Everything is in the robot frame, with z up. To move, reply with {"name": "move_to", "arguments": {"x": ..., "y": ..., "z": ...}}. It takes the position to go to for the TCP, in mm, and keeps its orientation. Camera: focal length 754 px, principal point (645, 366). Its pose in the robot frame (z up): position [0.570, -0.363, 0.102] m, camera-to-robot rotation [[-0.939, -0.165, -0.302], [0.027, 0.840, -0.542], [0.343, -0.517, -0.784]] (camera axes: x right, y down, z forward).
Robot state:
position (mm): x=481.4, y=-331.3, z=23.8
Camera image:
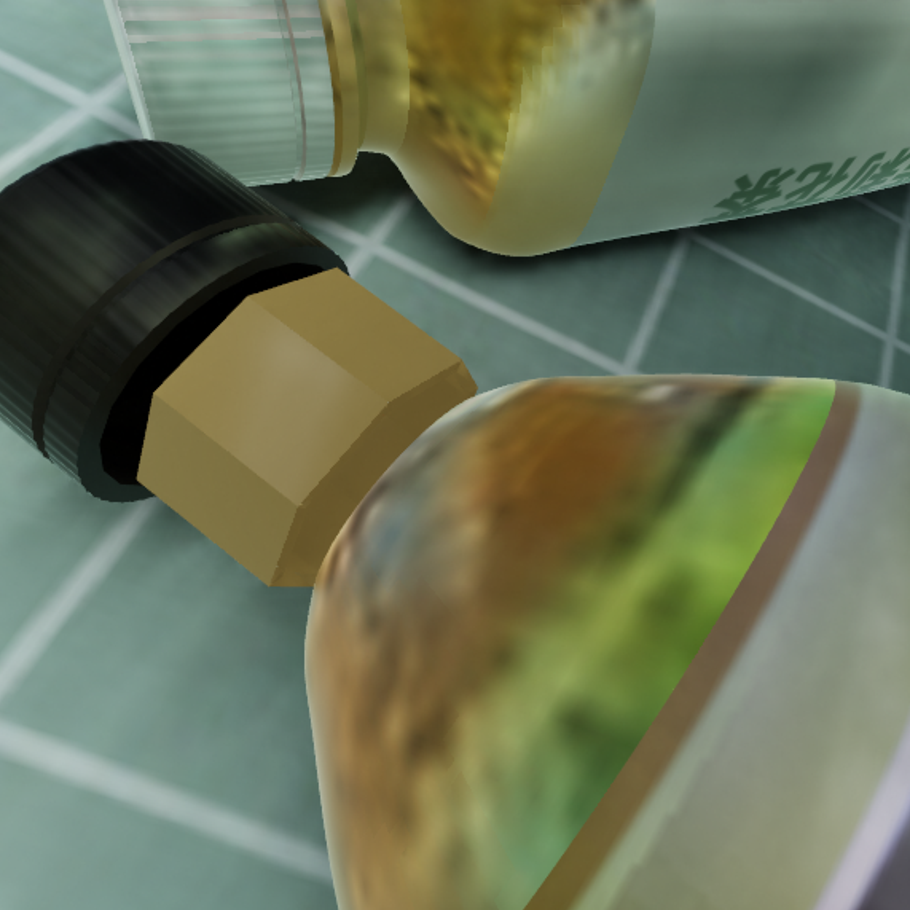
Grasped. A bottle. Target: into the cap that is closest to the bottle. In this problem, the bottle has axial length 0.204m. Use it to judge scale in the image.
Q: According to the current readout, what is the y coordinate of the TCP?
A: -331.3 mm

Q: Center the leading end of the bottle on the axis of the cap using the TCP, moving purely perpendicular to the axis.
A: {"name": "move_to", "arguments": {"x": 481.1, "y": -331.7, "z": 19.1}}
